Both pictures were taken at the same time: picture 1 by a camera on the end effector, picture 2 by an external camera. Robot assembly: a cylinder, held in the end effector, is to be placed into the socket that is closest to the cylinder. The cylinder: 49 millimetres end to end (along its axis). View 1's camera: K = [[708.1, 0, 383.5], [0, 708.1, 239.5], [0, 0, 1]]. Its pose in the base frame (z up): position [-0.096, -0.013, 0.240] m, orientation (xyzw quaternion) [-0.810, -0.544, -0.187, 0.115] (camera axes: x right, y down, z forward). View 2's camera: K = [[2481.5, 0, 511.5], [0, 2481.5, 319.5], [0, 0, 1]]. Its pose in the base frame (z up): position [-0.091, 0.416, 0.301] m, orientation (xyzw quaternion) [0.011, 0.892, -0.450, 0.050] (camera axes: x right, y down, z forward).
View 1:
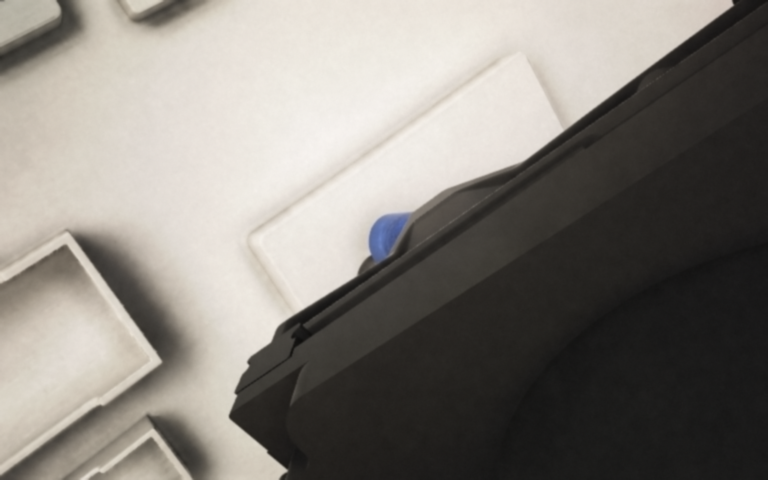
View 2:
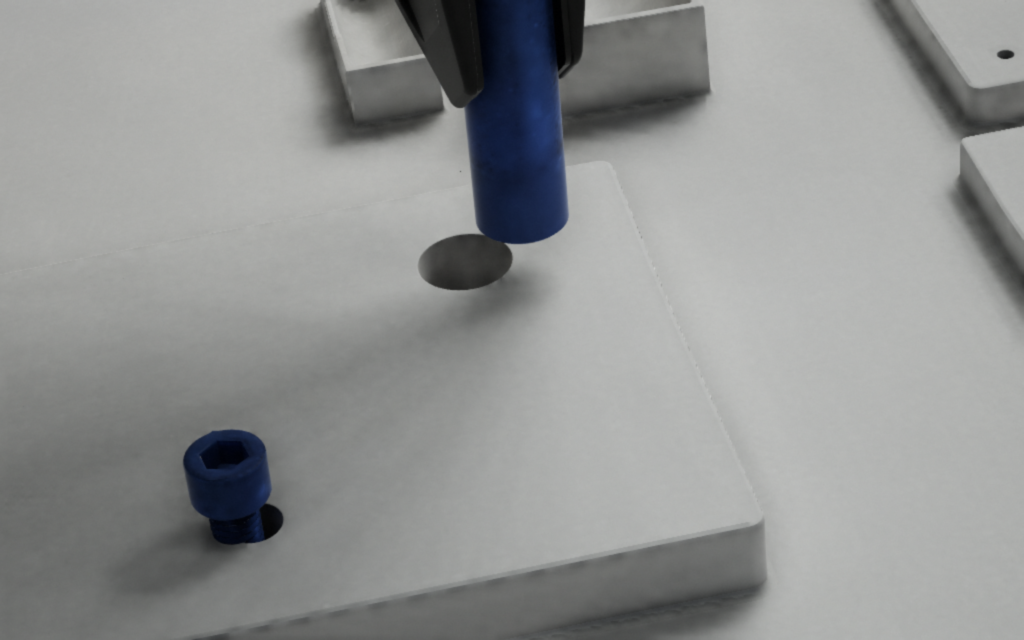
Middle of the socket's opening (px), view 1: (383, 280)
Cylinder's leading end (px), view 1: (392, 242)
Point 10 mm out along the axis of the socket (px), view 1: (398, 282)
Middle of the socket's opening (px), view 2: (464, 261)
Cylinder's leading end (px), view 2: (522, 219)
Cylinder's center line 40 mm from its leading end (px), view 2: (503, 15)
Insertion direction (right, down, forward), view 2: [0.10, 0.80, 0.59]
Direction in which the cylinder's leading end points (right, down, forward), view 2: [0.08, 0.80, 0.60]
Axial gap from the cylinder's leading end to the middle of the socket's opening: 0.0096 m
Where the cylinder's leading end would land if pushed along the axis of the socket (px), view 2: (527, 265)
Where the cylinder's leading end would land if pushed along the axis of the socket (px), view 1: (378, 241)

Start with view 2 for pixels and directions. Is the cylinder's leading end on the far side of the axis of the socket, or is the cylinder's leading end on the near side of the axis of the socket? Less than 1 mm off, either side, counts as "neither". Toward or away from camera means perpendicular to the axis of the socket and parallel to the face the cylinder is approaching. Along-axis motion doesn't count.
Near side

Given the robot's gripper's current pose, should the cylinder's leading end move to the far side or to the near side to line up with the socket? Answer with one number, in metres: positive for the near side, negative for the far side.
-0.0038

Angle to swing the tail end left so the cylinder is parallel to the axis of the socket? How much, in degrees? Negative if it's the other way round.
+1

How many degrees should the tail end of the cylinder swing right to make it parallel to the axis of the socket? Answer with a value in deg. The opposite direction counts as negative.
-1
